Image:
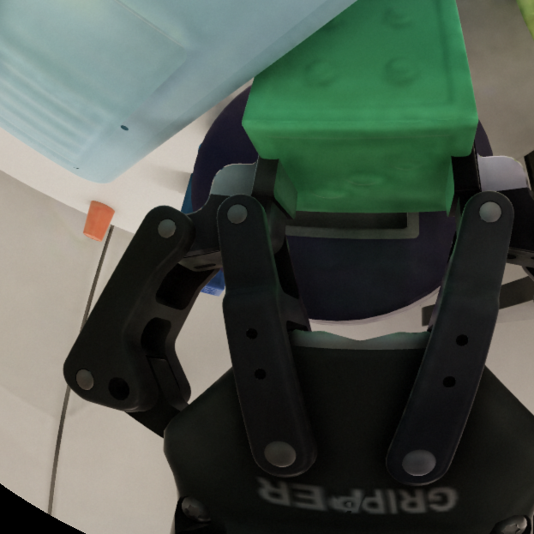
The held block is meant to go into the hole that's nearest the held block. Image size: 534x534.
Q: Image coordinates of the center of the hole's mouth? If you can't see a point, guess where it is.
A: x=338, y=165
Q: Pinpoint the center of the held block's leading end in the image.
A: x=375, y=145
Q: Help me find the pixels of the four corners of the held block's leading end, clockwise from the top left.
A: x=310, y=89, x=444, y=85, x=457, y=211, x=291, y=211
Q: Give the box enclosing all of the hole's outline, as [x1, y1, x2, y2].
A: [261, 110, 408, 228]
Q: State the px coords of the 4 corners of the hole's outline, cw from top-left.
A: x=282, y=110, x=405, y=110, x=408, y=228, x=261, y=223
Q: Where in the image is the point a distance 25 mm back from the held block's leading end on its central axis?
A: x=371, y=105
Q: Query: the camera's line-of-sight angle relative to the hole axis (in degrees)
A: 28
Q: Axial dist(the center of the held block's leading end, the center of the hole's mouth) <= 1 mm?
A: No
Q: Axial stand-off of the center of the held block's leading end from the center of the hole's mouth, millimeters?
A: 22.9 mm
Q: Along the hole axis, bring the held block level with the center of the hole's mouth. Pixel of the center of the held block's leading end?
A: x=377, y=173
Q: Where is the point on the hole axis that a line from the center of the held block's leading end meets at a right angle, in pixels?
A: x=331, y=137
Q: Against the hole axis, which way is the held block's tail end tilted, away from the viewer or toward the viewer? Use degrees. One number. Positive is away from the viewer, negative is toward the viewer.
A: 1
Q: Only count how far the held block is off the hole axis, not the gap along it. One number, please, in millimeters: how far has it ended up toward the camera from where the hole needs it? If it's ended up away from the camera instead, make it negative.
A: +6.6 mm
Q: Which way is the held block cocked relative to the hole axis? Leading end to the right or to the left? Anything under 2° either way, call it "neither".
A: neither
